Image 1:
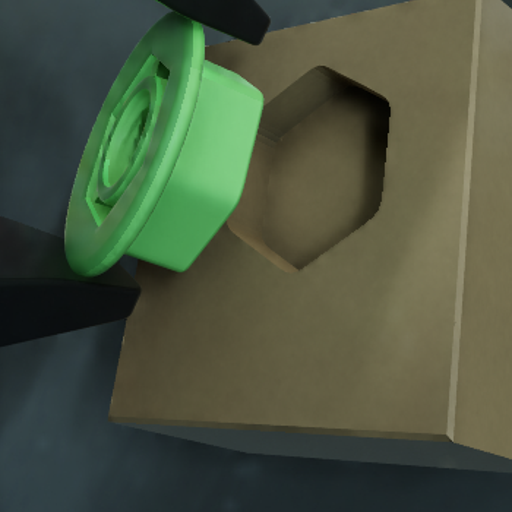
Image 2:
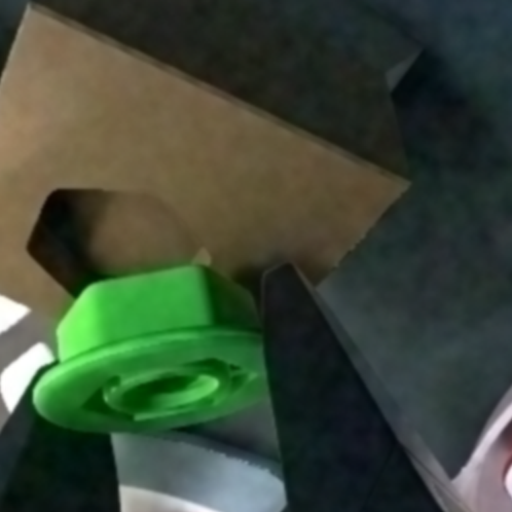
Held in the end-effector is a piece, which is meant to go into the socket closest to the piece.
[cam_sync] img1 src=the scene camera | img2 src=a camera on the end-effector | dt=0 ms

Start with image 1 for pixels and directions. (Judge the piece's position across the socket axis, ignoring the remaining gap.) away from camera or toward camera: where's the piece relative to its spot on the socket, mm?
away from camera, 4.6 mm
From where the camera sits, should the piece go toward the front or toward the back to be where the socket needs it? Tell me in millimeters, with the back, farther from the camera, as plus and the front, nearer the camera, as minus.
-4.6 mm
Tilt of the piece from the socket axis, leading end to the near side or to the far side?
Near side
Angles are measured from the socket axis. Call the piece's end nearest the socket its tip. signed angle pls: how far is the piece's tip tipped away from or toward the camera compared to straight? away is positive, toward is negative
-22°
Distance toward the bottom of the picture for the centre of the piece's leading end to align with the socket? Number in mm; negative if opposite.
-5.9
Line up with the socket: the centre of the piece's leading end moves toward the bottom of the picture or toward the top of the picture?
Up
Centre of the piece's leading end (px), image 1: (211, 170)
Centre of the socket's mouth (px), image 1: (305, 165)
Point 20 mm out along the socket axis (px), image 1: (202, 111)
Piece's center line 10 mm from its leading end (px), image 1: (140, 142)
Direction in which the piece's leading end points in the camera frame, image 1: [0.85, 0.39, 0.36]
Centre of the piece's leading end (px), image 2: (154, 312)
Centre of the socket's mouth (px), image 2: (115, 255)
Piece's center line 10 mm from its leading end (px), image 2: (166, 379)
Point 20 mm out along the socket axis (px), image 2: (85, 363)
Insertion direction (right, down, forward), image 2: [0.14, -0.54, 0.83]
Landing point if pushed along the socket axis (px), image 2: (165, 258)
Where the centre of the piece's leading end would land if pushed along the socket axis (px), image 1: (263, 194)
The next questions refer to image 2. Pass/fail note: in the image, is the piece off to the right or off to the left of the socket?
Off to the right
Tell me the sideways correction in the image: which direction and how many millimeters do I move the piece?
Left, 7.3 mm
